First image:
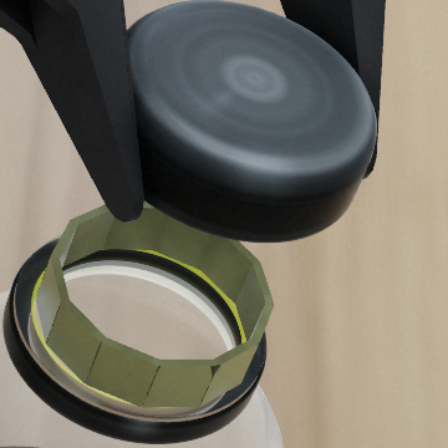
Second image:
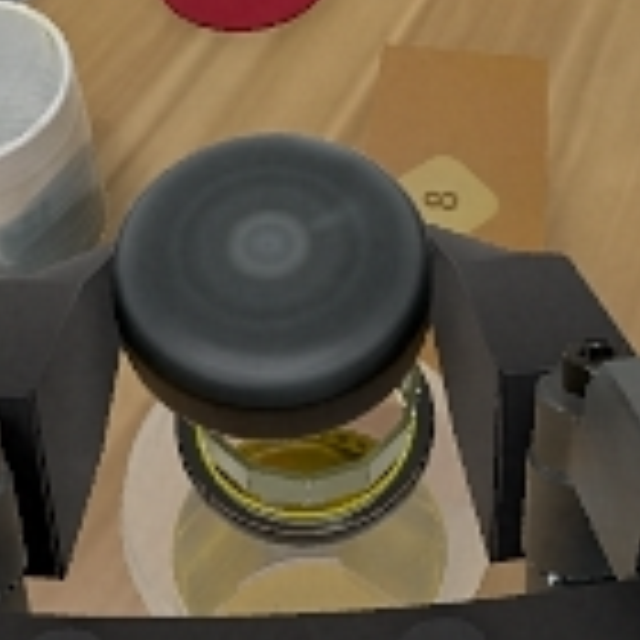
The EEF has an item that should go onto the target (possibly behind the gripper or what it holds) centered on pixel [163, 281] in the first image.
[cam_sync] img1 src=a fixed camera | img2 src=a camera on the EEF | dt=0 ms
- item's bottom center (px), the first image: (226, 144)
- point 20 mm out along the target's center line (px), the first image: (200, 189)
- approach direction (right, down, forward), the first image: [-0.36, 0.72, 0.59]
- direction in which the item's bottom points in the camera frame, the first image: [-0.38, 0.72, 0.59]
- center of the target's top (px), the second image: (305, 376)
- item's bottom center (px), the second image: (274, 301)
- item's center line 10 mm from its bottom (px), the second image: (270, 259)
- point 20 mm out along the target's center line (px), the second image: (303, 309)
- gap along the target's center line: 26 mm
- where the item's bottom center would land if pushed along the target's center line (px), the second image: (280, 391)
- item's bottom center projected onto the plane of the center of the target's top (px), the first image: (177, 265)
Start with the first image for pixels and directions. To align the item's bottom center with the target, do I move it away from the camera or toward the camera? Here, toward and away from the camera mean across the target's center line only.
toward
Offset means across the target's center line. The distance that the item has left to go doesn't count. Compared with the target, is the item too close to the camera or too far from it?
Too far
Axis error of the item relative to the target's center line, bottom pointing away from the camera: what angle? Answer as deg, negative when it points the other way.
0
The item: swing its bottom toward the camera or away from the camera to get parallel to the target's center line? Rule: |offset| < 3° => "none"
none
